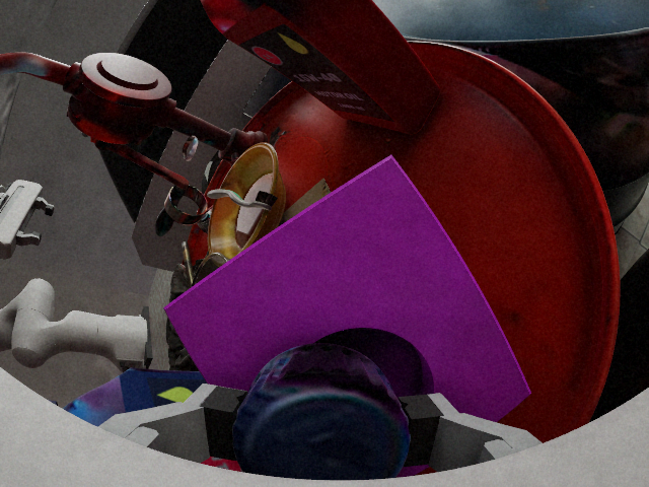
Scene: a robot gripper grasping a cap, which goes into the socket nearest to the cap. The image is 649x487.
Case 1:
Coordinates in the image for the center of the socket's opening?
(360, 399)

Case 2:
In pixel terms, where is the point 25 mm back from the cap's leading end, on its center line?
(321, 450)

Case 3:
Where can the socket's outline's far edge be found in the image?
(356, 457)

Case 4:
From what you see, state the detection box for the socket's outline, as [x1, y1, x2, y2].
[285, 328, 434, 457]

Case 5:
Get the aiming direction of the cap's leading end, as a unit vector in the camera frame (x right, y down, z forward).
[-0.01, 0.16, 0.99]

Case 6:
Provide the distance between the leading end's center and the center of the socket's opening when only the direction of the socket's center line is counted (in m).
0.003 m

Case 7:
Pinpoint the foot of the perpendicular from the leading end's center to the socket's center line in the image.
(360, 404)

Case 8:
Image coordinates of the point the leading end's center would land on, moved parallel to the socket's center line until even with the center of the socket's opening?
(321, 407)

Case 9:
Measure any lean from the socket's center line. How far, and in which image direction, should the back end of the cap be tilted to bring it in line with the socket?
5° to the left

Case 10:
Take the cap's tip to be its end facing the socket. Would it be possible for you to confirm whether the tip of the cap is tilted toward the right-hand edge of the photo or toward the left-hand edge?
It is tilted toward the left-hand edge.

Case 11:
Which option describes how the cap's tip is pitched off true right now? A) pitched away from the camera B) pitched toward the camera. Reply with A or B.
A

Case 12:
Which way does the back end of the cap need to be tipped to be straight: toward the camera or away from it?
The back end needs to be tipped away from the camera.

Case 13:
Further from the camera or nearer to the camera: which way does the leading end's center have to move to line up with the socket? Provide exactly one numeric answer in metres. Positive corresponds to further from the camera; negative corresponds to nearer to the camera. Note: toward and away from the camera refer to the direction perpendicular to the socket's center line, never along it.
-0.004

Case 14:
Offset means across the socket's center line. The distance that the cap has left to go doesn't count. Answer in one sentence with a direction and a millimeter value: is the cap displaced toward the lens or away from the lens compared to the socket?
It is displaced 4 mm away from the lens.
